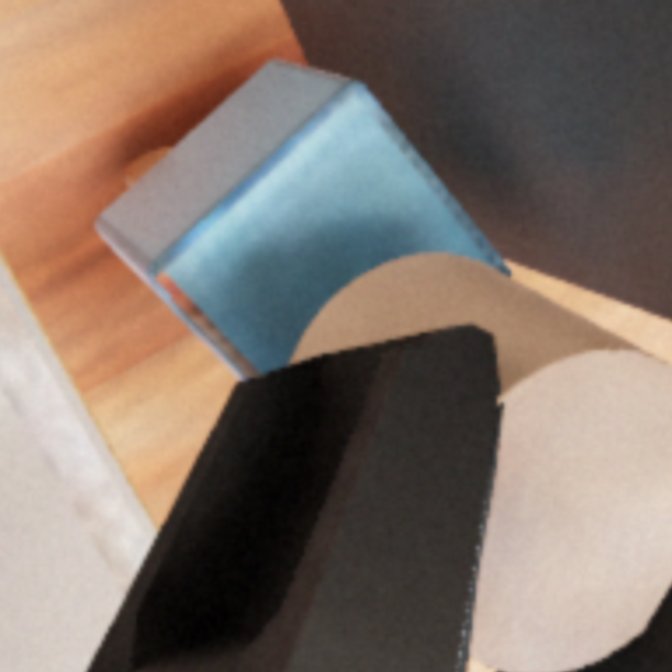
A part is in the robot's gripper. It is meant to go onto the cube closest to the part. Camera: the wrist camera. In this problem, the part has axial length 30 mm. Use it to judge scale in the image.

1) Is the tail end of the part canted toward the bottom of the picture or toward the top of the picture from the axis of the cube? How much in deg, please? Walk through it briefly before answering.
Leading end at (416, 395)
20 mm back along its center line: (521, 472)
If it were straight, that would be at (505, 459)
The difference has a component of 16.1 px toward the bottom of the picture
At about 10.77 px/mm, that's 16.1 / 10.77 = 1.5 mm
Its tail end leans asin(1.5 / 20) = 4° that way, so its leading end points toward the top of the picture
So: Down, 4°
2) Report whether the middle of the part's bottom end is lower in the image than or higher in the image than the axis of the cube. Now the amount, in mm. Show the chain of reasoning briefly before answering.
Leading end at (416, 395), cube at (343, 275)
Gap along the axis ≈ 16.7 mm
Pushed straight on, it lands at (355, 351)
Its miss has a component of 77.4 px toward the bottom of the picture
Scale that way ≈ 9.01 px/mm
Offset = 77.4 / 9.01 = 8.6 mm
So: Lower, 8.6 mm
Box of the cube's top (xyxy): [143, 73, 521, 466]
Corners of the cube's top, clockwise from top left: (143, 273), (358, 73), (521, 278), (328, 466)
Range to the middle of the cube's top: 16.2 cm
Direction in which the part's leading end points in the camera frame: [-0.49, -0.30, 0.82]
